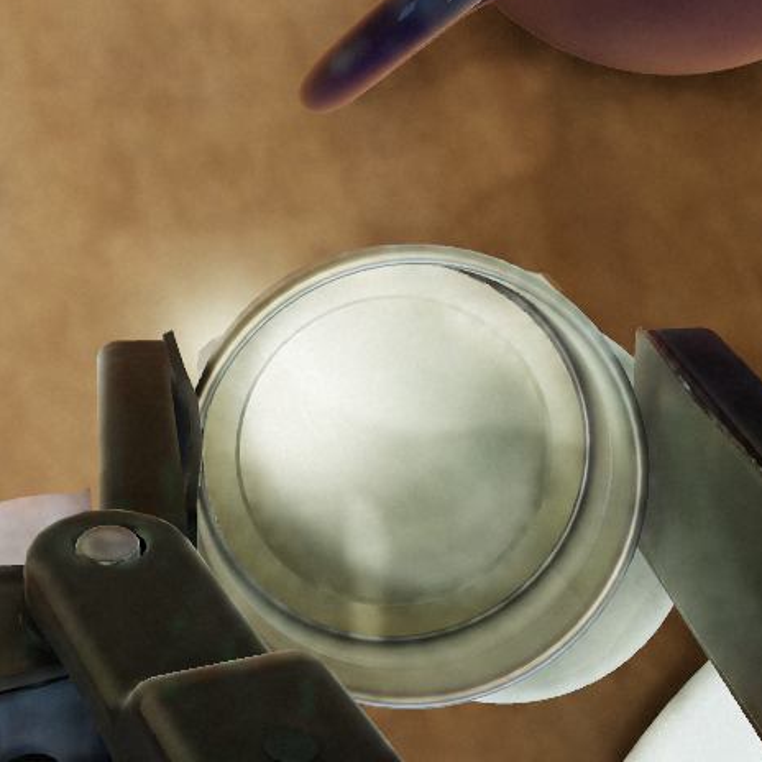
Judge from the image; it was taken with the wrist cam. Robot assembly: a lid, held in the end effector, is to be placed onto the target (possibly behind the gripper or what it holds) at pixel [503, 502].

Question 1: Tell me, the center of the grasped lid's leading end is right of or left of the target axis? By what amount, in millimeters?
left, 12.3 mm
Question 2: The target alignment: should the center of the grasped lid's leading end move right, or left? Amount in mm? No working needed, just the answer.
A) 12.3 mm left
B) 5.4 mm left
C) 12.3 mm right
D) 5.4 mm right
C
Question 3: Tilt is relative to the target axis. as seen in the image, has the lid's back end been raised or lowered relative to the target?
it's been lowered.
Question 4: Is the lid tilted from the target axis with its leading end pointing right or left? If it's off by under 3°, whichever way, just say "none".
none
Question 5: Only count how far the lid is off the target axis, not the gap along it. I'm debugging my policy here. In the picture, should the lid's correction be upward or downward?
Downward
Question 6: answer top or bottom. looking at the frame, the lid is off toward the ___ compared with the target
top
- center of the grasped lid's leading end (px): (391, 447)
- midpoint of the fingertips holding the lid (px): (396, 419)
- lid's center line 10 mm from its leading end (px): (411, 477)
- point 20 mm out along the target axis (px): (557, 527)
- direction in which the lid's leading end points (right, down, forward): [-0.01, -0.10, 0.99]
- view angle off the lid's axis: 19°
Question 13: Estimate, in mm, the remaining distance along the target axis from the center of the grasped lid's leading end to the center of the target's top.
Unclear when looking along the axis: roughly 0 to 19 mm. A side view would settle it.
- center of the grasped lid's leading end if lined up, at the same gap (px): (517, 509)
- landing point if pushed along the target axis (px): (380, 442)
